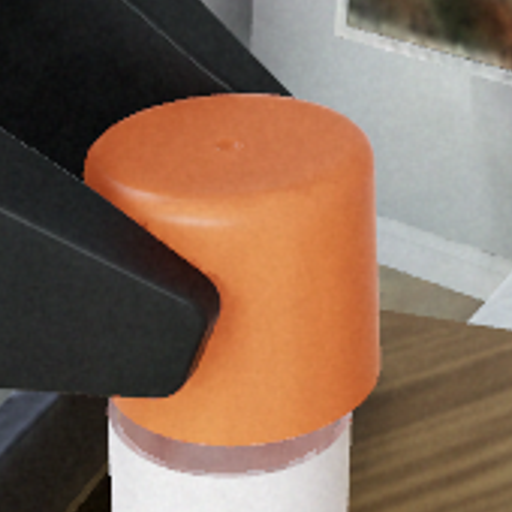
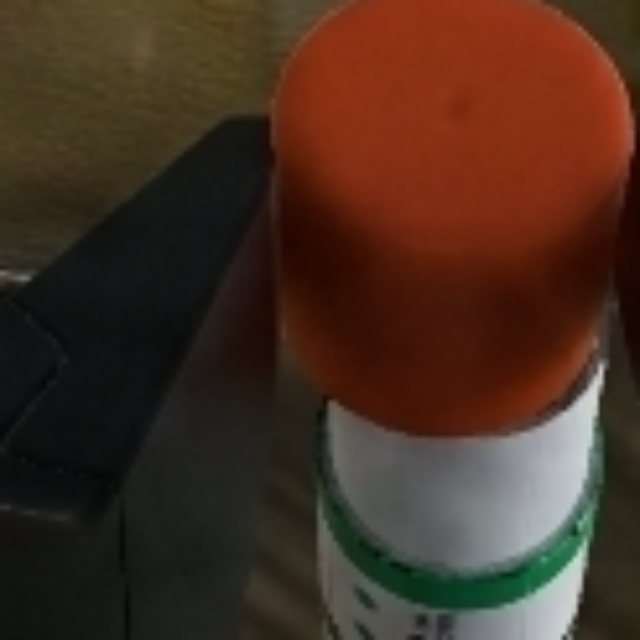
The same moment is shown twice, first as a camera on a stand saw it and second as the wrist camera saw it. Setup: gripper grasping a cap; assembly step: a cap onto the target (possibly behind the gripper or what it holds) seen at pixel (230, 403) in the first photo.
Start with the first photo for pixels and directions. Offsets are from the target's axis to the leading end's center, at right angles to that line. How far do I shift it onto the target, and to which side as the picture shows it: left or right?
1.3 mm to the left
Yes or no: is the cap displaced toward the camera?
No
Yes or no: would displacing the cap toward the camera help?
Yes
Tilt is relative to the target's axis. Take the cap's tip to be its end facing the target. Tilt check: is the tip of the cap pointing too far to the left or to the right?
right
